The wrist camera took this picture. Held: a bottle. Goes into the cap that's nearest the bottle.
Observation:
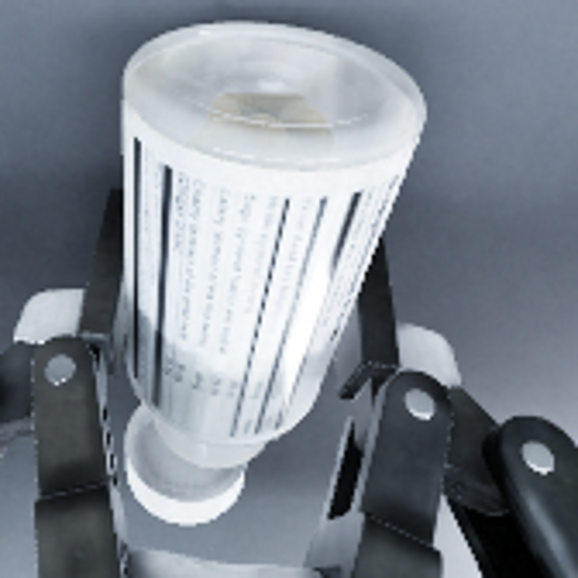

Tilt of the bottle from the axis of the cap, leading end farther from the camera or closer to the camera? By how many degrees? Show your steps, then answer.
If it were straight, the bottle would be seen about 35° from end-on
It's seen about 31° from end-on
Its tail end leans 35 - 31 = 4° closer to the camera, so its leading end points farther from the camera
=> Farther, 4°
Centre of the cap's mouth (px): (187, 439)
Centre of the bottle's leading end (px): (212, 409)
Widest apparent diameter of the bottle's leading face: 121 px
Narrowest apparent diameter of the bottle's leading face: 107 px
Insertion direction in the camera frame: [-0.06, 0.81, 0.58]
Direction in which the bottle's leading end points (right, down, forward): [-0.05, 0.77, 0.63]
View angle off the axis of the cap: 32°
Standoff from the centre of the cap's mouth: 22.2 mm
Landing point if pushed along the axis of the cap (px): (205, 451)
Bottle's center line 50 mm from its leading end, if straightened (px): (233, 282)
